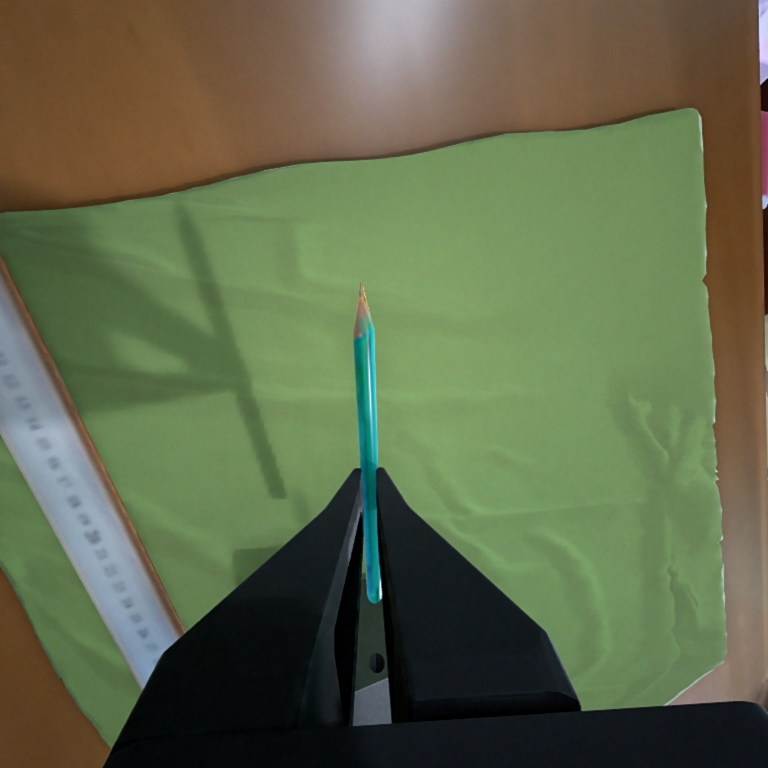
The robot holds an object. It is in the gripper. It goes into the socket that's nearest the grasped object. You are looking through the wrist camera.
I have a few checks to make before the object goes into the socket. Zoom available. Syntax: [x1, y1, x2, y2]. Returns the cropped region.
[290, 510, 480, 700]
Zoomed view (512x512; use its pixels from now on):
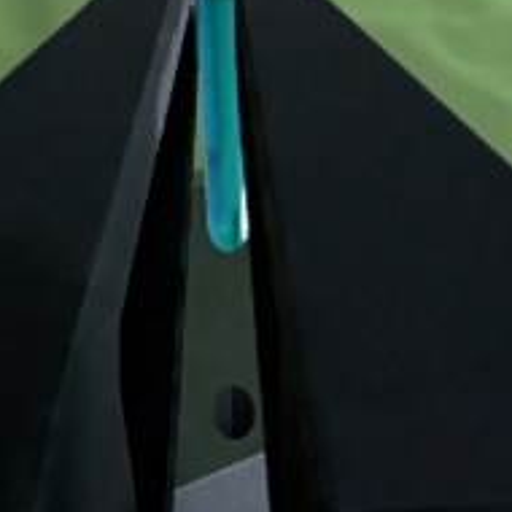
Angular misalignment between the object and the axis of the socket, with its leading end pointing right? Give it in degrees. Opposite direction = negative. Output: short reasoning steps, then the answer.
Leading end at [227, 231]
30 mm back along its center line: [222, 99]
If it were straight, that would be at [223, 66]
The difference has a component of 2.0 px left
At about 6.34 px/mm, that's 2.0 / 6.34 = 0.3 mm
Its back end leans asin(0.3 / 30) = 1° that way, so its leading end points right
Answer: 1
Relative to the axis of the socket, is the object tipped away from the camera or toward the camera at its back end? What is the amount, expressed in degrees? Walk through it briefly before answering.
Leading end at [227, 231]
30 mm back along its center line: [222, 99]
If it were straight, that would be at [223, 66]
The difference has a component of 28.7 px toward the camera
At about 4.18 px/mm, that's 28.7 / 4.18 = 6.9 mm
Its back end leans asin(6.9 / 30) = 13° that way, so its leading end points away from the camera
Answer: Toward, 13 degrees
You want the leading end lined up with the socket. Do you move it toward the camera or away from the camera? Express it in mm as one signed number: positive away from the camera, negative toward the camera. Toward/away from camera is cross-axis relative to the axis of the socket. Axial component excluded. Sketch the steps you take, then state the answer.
Leading end at [227, 231], socket at [233, 411]
Gap along the axis ≈ 32.7 mm
Pushed straight in, it lands at [232, 400]
Its miss has a component of 11.1 px away from the camera
Scale that way ≈ 6.2 px/mm
Offset = 11.1 / 6.2 = 1.8 mm
Answer: -1.8
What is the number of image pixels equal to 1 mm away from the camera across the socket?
6.3
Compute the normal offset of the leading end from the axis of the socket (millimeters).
1.8 mm
